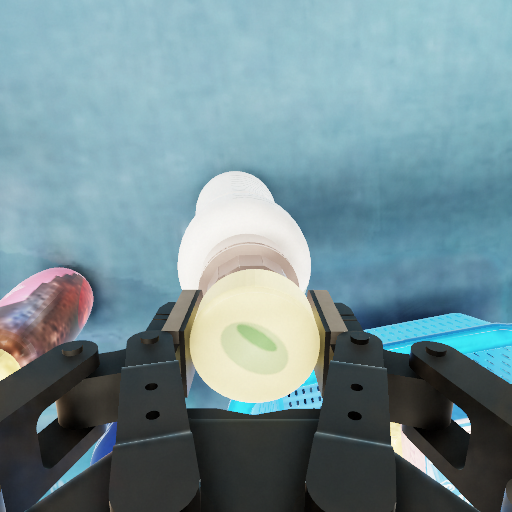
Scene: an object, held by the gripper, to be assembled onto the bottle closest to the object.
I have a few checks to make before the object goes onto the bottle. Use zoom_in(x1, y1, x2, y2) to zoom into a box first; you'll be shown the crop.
zoom_in(170, 210, 330, 370)
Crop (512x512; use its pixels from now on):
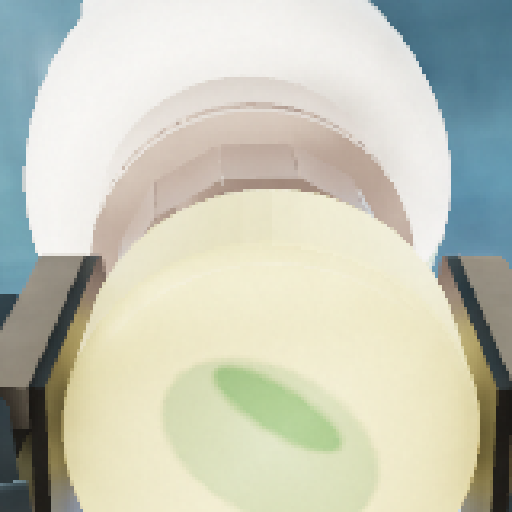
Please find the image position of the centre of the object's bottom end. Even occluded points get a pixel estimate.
(271, 360)
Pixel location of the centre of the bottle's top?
(261, 315)
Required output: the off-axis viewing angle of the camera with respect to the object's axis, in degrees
26°
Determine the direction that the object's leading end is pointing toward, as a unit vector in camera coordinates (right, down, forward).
[0.00, -0.29, 0.96]
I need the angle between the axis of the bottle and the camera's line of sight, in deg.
24°
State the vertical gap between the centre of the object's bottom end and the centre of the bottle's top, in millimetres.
12.6 mm
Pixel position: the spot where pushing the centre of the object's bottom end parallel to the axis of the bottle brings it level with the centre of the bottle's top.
(263, 314)
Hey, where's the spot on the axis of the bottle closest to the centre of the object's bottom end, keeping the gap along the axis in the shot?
(269, 361)
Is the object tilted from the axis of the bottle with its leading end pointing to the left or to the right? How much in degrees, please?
Right, 4°
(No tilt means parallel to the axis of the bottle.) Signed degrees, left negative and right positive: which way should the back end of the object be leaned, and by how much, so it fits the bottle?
+4°
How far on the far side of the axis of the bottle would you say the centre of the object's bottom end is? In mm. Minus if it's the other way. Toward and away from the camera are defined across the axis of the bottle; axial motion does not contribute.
0.0
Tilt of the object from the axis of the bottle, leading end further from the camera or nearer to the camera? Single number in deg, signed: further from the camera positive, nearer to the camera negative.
0
